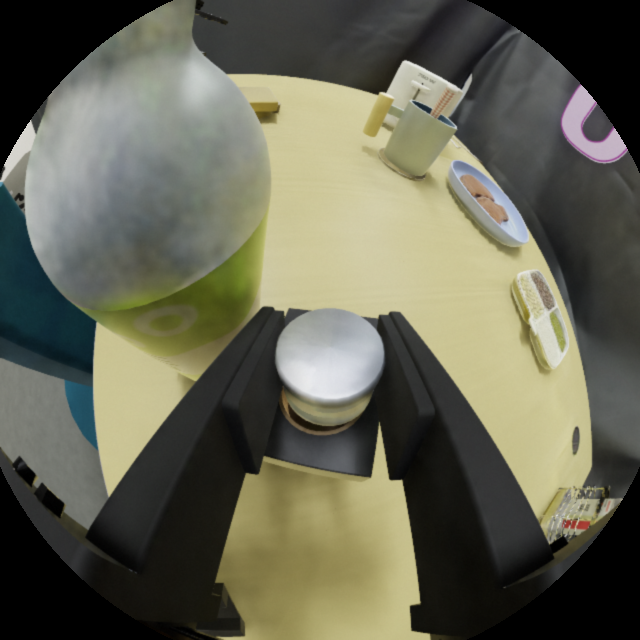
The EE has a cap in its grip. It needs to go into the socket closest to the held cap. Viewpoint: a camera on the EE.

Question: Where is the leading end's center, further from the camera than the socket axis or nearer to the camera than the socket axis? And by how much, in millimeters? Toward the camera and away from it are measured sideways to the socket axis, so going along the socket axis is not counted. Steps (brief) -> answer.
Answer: Leading end at (328, 384), socket at (322, 391)
Gap along the axis ≈ 15.8 mm
Pushed straight in, it lands at (330, 401)
Its miss has a component of 11.0 px nearer to the camera
Scale that way ≈ 2.33 px/mm
Offset = 11.0 / 2.33 = 4.7 mm
Final answer: Nearer, 4.7 mm
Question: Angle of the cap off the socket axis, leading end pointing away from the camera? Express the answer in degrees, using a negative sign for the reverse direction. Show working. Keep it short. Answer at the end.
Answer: If it were straight, the cap would be seen about 25° from end-on
It's seen about 25° from end-on
Its tail end leans 25 - 25 = 0°
Final answer: 0
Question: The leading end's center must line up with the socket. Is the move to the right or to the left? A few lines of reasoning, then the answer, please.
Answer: Leading end at (328, 384), socket at (322, 391)
Gap along the axis ≈ 15.8 mm
Pushed straight in, it lands at (330, 401)
Its miss has a component of 6.0 px to the right
Scale that way ≈ 2.57 px/mm
Offset = 6.0 / 2.57 = 2.3 mm
Final answer: Left
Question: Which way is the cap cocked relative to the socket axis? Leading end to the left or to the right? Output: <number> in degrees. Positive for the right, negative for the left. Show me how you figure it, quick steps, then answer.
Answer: Leading end at (328, 384)
20 mm back along its center line: (330, 352)
If it were straight, that would be at (325, 351)
The difference has a component of 4.5 px to the right
At about 3.85 px/mm, that's 4.5 / 3.85 = 1.2 mm
Its tail end leans asin(1.2 / 20) = 3° that way, so its leading end points to the left
Final answer: -3
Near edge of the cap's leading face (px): (333, 426)
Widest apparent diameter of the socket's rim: 82 px
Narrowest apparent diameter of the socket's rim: 74 px
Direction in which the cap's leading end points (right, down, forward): [0.01, 0.64, 0.77]
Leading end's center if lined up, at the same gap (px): (320, 373)
